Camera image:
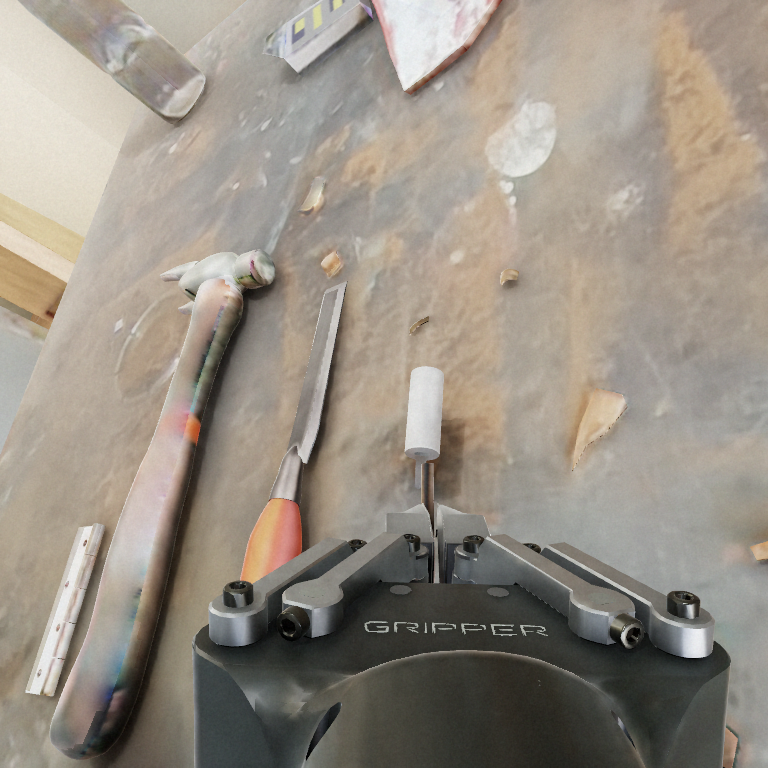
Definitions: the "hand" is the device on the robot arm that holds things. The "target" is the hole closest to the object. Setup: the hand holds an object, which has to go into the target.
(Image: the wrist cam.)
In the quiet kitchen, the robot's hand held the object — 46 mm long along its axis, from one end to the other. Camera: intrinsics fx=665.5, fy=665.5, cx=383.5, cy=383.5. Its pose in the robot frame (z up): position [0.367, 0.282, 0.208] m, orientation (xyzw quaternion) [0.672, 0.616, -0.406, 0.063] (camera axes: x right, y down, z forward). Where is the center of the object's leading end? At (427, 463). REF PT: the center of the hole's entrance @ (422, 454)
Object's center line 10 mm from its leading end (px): (427, 490)
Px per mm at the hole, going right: 2.8
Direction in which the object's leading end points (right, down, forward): [0.02, -0.88, 0.48]
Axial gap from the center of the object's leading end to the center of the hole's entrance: 3.5 mm
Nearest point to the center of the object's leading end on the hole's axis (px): (421, 463)
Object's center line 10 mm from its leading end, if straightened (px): (425, 490)
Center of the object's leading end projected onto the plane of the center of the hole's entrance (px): (428, 454)
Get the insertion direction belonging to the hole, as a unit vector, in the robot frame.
[-1.00, 0.00, 0.00]
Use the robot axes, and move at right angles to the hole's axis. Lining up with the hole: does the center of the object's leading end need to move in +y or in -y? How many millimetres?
1.7 mm -y
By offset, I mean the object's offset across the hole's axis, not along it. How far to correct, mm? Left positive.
2.2 mm
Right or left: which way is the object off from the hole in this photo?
It's off to the right.
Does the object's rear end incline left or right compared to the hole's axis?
Right
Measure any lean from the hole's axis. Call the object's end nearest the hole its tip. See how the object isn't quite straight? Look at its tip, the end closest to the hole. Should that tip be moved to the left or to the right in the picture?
Right
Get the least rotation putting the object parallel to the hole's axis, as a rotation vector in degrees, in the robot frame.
[0, -2, -4]
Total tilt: 4 degrees
